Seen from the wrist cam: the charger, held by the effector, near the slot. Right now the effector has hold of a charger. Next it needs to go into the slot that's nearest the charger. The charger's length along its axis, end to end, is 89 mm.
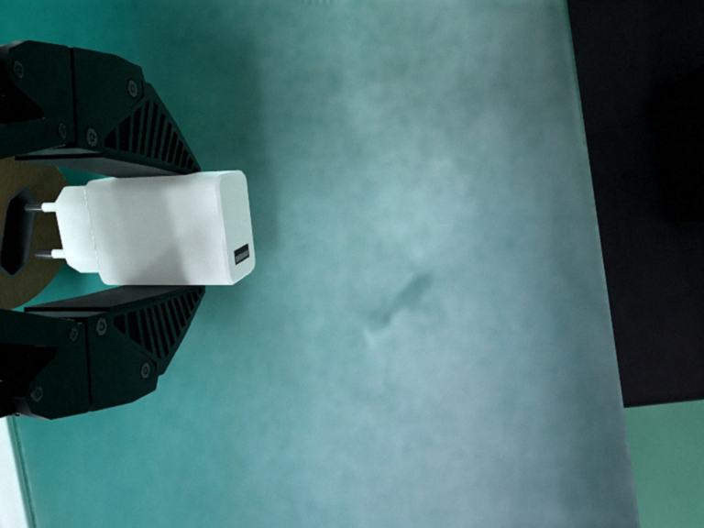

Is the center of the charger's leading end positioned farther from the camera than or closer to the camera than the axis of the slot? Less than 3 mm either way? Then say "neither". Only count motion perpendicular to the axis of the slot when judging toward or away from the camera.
neither
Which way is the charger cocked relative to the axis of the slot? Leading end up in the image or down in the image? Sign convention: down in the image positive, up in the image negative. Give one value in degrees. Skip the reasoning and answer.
13
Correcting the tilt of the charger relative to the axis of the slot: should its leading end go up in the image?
Yes
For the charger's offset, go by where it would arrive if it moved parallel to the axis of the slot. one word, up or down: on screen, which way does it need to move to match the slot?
down
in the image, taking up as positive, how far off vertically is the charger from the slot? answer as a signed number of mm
+1.9 mm
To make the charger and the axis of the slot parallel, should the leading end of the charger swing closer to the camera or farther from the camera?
Closer
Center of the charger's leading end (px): (30, 231)
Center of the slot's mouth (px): (18, 233)
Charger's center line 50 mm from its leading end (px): (142, 228)
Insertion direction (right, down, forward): [-0.96, -0.23, 0.16]
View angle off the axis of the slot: 50 degrees
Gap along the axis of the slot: 5.4 mm
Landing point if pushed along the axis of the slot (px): (18, 228)
